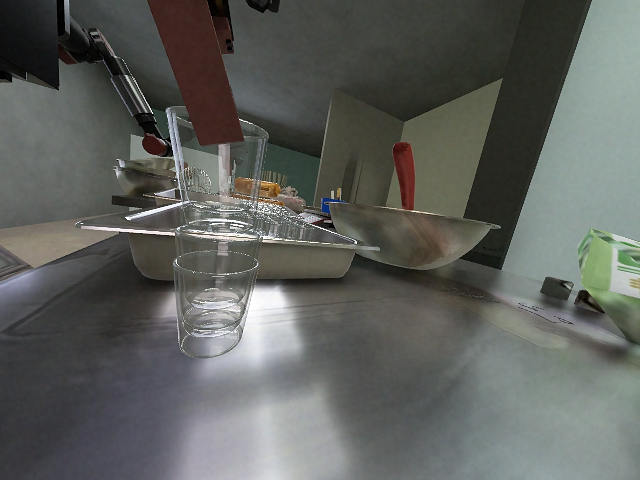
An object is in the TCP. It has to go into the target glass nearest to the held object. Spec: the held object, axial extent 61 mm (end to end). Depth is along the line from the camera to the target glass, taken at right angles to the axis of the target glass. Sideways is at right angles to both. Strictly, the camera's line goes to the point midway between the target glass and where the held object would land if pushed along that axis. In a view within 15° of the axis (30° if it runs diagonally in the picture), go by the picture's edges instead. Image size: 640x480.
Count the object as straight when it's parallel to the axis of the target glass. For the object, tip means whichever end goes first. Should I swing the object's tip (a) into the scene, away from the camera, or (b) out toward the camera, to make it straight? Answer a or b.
b

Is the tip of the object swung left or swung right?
It's swung right.

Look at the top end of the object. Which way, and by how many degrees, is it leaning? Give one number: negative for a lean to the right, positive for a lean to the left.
+5°
